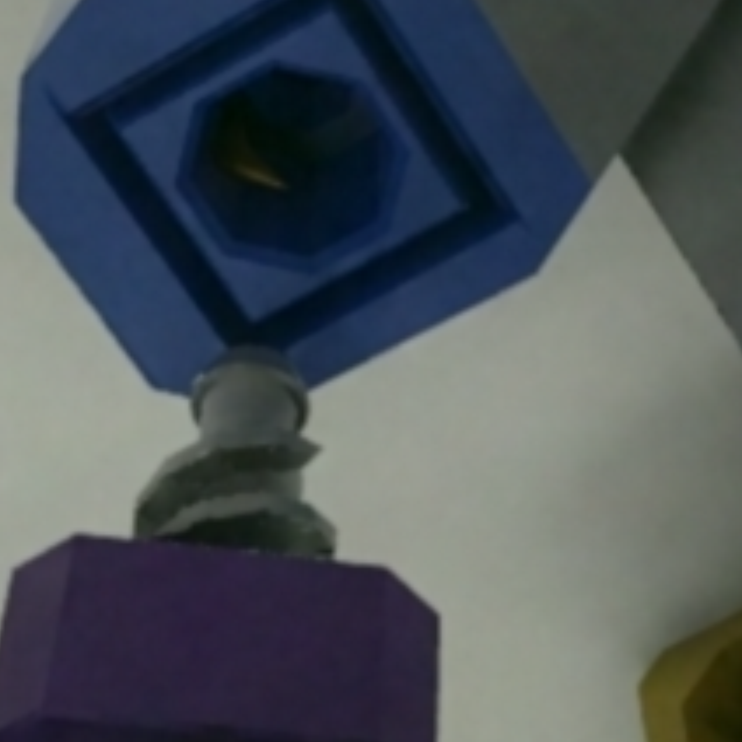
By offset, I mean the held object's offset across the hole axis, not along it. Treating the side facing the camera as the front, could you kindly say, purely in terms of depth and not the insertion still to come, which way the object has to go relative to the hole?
Toward the front

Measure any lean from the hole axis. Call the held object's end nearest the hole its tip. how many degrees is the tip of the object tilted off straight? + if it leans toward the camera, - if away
+14°

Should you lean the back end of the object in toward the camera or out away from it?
toward

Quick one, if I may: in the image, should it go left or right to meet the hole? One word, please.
right

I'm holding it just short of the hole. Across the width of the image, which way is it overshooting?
To the left.
